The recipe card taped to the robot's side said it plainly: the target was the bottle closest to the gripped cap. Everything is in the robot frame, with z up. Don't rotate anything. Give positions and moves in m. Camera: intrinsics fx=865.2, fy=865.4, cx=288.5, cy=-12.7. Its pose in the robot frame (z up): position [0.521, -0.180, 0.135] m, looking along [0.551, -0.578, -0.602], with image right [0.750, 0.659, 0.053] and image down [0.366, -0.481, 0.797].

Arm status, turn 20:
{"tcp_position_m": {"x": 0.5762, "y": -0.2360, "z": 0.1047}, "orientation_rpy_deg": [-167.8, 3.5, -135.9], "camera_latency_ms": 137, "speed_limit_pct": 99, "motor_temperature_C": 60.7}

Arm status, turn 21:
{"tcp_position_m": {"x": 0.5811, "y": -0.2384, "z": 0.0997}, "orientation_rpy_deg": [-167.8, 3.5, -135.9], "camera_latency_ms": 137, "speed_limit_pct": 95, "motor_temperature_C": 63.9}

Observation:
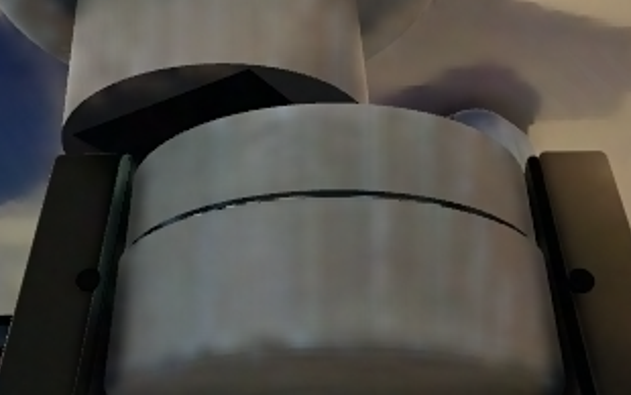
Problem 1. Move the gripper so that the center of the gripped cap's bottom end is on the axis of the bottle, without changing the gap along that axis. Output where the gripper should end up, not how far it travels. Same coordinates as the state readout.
{"x": 0.5722, "y": -0.2443, "z": 0.0997}
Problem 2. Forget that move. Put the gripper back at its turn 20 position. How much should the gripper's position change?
{"x": -0.0049, "y": 0.0024, "z": 0.0050}
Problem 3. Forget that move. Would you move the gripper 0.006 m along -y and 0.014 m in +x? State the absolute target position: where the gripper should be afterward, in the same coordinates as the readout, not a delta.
{"x": 0.5951, "y": -0.2444, "z": 0.0997}
